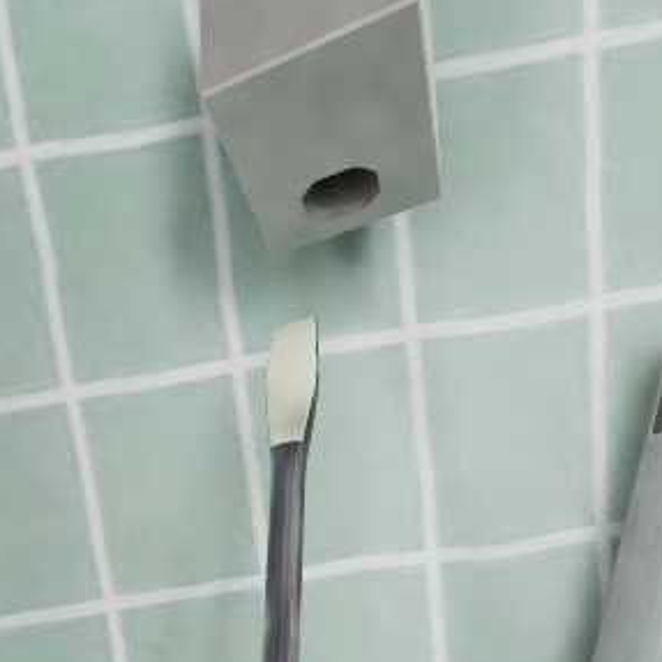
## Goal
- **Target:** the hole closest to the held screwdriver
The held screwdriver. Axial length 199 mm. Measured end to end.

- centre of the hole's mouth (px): (340, 195)
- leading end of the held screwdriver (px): (294, 324)
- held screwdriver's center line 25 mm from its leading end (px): (289, 446)
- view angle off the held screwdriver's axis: 43 deg
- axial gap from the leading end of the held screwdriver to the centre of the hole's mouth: 20.7 mm
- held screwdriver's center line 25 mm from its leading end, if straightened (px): (298, 457)
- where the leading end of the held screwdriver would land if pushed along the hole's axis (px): (291, 219)

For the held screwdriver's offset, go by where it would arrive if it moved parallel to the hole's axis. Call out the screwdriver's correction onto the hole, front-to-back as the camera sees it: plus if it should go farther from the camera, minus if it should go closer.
-3.3 mm

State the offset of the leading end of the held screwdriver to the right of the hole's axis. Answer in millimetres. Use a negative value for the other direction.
-8.6

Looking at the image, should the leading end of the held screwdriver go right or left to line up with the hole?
right

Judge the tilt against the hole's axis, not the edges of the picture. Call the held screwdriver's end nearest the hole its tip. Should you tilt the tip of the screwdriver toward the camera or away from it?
toward

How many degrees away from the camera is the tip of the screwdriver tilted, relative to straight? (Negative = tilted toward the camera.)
7°
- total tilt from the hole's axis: 8 deg
